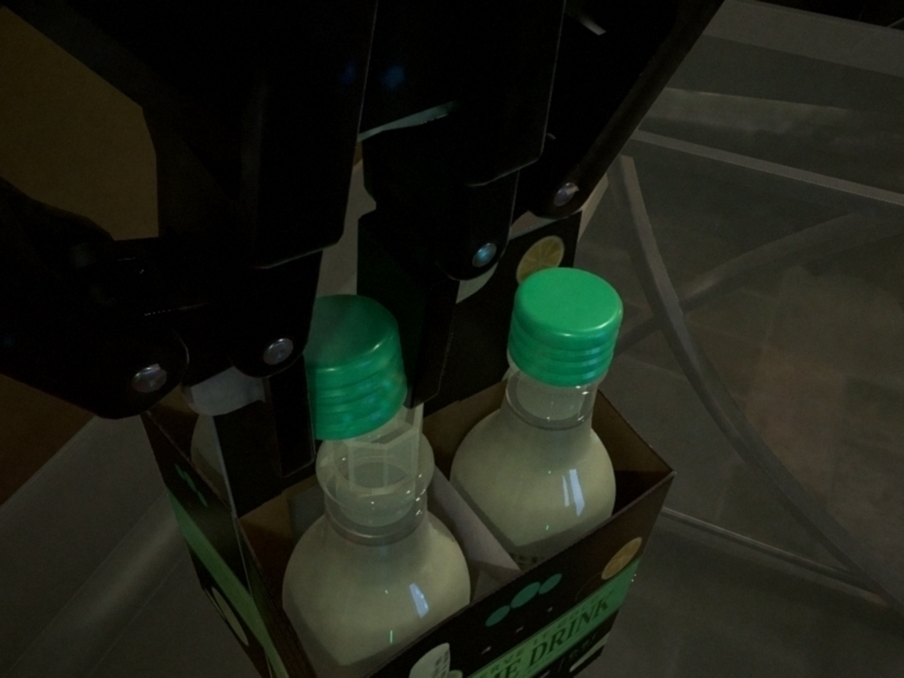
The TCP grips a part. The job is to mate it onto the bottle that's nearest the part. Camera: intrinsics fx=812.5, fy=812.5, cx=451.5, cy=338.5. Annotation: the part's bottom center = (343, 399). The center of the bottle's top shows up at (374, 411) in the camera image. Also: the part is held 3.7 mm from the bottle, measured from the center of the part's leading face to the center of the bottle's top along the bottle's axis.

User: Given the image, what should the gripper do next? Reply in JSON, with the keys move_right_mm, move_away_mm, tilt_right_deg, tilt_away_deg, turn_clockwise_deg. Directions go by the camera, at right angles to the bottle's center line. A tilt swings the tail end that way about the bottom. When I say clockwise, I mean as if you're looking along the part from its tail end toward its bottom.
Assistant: {"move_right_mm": 6.1, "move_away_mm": -0.3, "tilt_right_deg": 7, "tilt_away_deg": -9, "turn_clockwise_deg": 0}
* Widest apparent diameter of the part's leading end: 131 px
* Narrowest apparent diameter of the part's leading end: 80 px
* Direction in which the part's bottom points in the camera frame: [0.08, 0.82, 0.57]
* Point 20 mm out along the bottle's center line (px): (373, 339)
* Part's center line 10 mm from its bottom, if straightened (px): (341, 363)
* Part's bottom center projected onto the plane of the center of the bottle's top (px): (344, 411)
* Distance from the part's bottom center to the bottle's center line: 6.1 mm
